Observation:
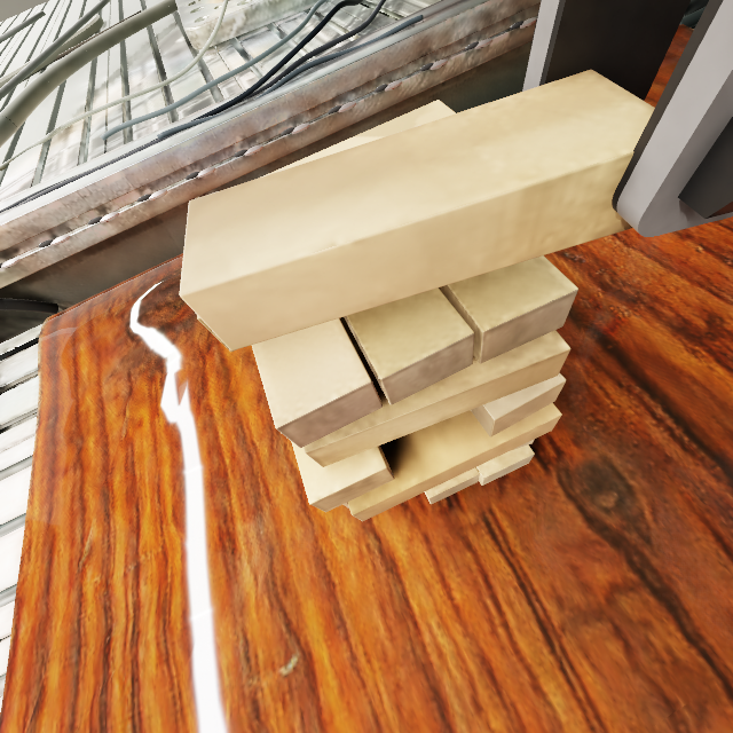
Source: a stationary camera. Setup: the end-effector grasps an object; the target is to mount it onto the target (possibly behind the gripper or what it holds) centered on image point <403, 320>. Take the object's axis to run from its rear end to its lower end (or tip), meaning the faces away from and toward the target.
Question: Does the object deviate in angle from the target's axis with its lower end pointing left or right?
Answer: left

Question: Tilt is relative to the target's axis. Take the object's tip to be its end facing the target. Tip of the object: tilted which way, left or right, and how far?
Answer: 2° to the left

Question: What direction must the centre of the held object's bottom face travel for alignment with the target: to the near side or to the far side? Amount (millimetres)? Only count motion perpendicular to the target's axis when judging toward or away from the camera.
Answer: far side, 0.5 mm

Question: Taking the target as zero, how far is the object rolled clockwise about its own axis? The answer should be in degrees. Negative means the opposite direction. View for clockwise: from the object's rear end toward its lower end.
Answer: 5

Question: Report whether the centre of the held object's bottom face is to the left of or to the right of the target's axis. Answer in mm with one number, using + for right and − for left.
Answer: 4.7

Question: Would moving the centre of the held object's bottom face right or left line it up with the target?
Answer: left
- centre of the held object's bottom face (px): [411, 246]
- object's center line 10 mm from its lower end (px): [407, 199]
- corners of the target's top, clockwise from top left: [342, 304], [430, 269], [474, 339], [370, 380]
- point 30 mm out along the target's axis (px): [380, 217]
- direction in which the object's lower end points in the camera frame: [0.19, 0.51, 0.84]
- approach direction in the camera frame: [0.22, 0.50, 0.84]
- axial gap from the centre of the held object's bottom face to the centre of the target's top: 22.5 mm
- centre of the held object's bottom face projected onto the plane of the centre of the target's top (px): [422, 318]
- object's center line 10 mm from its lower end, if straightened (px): [405, 199]
